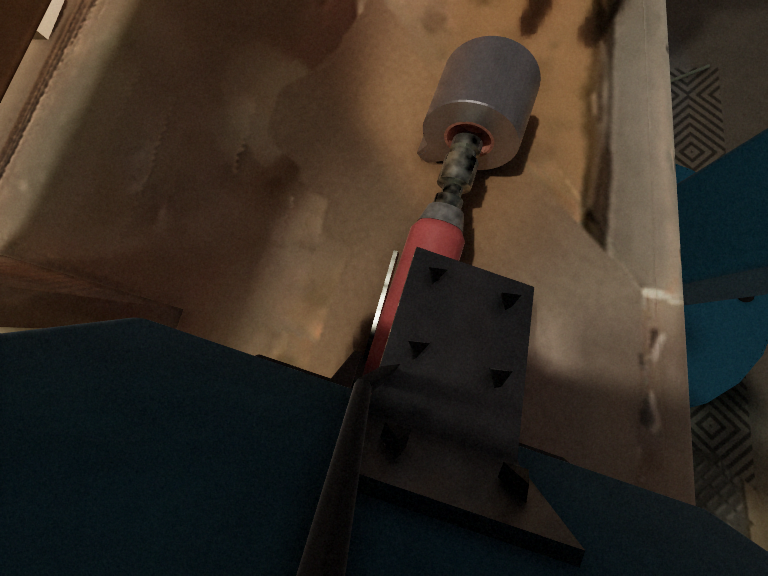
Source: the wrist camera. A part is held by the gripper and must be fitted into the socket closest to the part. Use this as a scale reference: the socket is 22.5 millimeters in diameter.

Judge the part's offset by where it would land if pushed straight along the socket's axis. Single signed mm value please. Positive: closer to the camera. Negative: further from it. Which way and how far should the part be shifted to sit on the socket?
-2.4
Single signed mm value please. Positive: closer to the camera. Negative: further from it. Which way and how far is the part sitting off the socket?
2.4
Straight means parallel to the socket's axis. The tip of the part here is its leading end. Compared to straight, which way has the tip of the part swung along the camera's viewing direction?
Toward the camera
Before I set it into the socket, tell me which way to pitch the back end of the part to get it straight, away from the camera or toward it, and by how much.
Toward the camera by 4°
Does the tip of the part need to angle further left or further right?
Further right
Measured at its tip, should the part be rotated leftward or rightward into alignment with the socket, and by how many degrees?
Rightward, 2°
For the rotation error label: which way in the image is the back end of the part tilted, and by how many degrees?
Right, 2°
